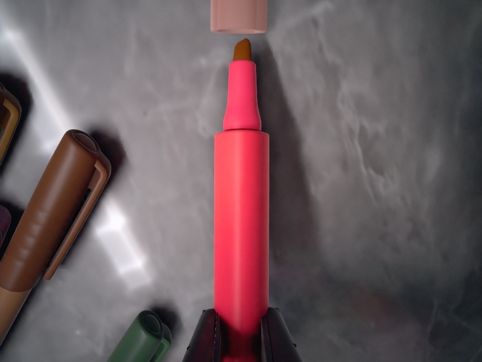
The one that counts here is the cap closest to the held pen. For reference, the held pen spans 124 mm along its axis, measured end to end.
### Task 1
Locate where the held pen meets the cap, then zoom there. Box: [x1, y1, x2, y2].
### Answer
[170, 0, 320, 150]
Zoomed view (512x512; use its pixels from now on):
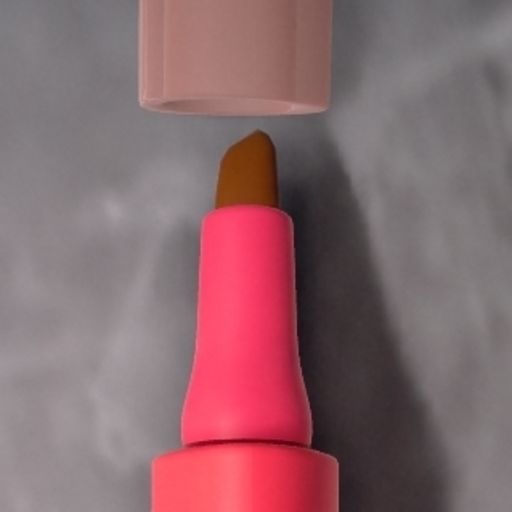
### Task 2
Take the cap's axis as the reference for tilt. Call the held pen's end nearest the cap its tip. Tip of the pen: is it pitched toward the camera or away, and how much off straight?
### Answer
Away, 18°
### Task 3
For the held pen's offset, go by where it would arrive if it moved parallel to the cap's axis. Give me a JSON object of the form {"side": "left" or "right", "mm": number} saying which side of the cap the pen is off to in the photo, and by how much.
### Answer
{"side": "right", "mm": 2.0}
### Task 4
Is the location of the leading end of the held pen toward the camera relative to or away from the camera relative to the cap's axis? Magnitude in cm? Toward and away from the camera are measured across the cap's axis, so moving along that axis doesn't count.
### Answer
Toward, 0.05 cm
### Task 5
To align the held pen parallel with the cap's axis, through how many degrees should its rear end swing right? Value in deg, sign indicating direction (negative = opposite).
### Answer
-1
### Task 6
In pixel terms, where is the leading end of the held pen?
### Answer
[253, 129]
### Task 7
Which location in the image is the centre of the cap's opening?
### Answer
[229, 106]
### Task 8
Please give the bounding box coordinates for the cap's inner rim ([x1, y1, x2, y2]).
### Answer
[164, 99, 294, 113]
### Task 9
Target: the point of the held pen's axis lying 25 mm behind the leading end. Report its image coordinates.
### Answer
[251, 439]
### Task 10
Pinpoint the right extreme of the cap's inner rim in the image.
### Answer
[295, 108]
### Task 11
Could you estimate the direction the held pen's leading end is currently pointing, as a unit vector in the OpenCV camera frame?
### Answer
[0.00, -1.00, -0.01]
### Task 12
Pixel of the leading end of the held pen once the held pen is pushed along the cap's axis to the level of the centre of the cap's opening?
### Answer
[253, 106]
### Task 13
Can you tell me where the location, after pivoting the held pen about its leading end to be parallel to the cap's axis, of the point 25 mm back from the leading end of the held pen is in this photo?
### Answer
[247, 438]
